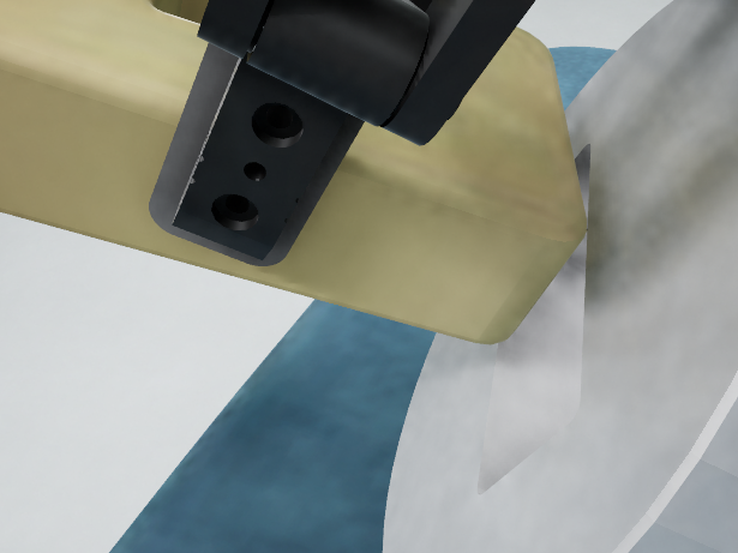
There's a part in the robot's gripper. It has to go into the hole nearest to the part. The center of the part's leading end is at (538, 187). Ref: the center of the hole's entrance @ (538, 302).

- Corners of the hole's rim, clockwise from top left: (591, 138), (579, 414), (475, 499), (513, 234)
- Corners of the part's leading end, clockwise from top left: (558, 51), (595, 234), (514, 343), (499, 155)
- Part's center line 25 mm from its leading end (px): (426, 146)
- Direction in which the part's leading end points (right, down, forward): [0.93, 0.27, 0.26]
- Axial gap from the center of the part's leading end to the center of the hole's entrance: 6.0 mm
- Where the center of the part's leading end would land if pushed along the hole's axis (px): (562, 200)
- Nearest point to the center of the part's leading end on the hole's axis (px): (511, 288)
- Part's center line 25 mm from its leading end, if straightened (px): (432, 129)
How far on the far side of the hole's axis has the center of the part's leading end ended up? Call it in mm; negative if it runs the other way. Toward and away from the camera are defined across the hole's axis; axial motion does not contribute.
+17.8
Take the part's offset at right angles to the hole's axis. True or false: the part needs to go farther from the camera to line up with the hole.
False
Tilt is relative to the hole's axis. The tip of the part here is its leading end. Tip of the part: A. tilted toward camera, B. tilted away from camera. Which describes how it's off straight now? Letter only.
B
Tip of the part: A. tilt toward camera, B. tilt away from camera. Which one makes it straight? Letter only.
A
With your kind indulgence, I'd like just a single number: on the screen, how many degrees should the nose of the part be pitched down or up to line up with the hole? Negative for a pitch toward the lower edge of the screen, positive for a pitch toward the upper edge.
-8°
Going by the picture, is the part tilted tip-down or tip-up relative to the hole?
tip-up
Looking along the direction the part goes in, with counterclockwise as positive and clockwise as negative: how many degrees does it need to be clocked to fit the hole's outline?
-3°
